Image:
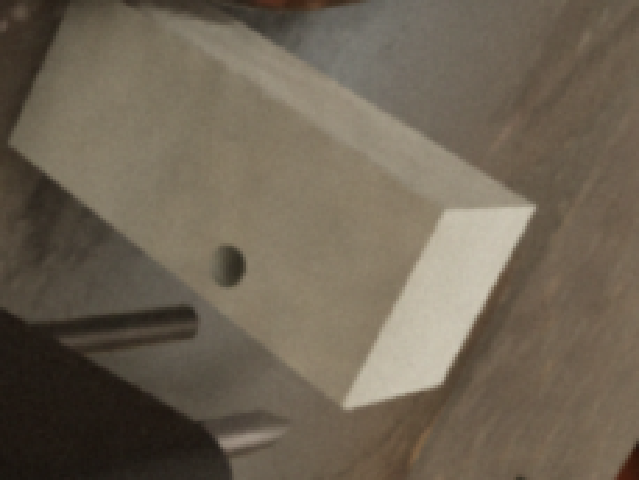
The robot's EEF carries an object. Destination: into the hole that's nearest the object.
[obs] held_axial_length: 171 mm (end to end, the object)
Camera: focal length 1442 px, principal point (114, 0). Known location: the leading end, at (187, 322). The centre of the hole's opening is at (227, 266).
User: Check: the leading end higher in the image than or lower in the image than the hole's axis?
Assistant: lower
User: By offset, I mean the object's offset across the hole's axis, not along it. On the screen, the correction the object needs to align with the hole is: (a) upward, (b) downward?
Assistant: (a) upward
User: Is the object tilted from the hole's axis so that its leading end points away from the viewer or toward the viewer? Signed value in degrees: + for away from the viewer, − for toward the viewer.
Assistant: 0
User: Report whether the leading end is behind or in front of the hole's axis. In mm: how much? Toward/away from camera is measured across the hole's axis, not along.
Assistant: behind, 2 mm
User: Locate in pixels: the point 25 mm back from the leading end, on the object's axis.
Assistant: (72, 333)
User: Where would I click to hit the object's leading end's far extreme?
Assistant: (173, 323)
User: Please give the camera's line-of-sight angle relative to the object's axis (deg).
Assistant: 36 degrees
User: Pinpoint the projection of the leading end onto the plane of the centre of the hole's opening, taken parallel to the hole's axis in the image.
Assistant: (222, 317)
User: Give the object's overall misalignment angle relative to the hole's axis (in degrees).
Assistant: 1 degree
